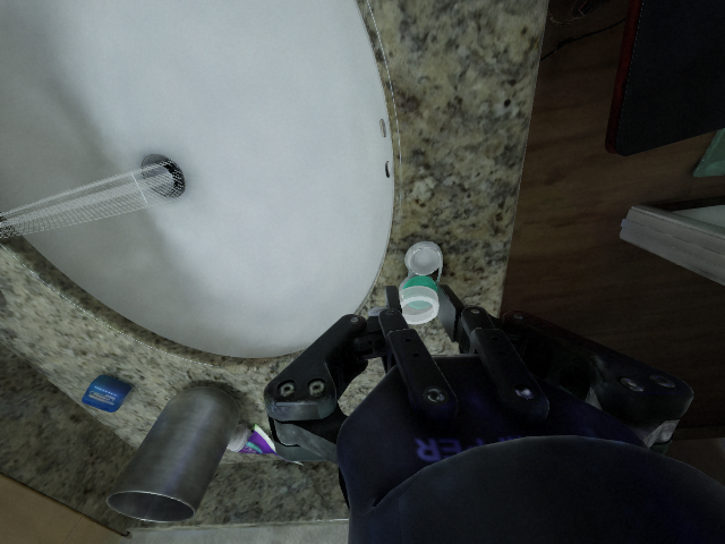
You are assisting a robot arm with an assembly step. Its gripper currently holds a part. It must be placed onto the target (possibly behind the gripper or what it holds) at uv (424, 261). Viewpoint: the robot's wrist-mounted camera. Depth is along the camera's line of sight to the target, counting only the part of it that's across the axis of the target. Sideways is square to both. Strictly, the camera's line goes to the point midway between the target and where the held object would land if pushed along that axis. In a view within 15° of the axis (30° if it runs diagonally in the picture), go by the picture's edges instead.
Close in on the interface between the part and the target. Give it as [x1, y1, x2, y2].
[340, 210, 470, 340]
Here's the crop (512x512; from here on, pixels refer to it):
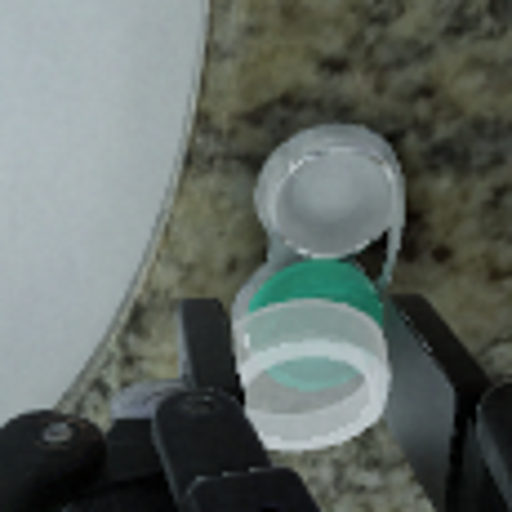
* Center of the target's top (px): (334, 204)
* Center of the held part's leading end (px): (296, 361)
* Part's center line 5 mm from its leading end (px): (300, 383)
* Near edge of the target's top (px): (315, 151)
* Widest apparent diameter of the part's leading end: 180 px
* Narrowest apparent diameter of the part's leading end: 117 px
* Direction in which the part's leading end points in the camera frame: [0.00, -0.66, 0.75]
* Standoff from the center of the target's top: 44 mm
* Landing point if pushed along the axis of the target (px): (260, 237)
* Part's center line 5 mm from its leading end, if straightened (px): (301, 379)
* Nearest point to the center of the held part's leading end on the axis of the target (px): (386, 324)
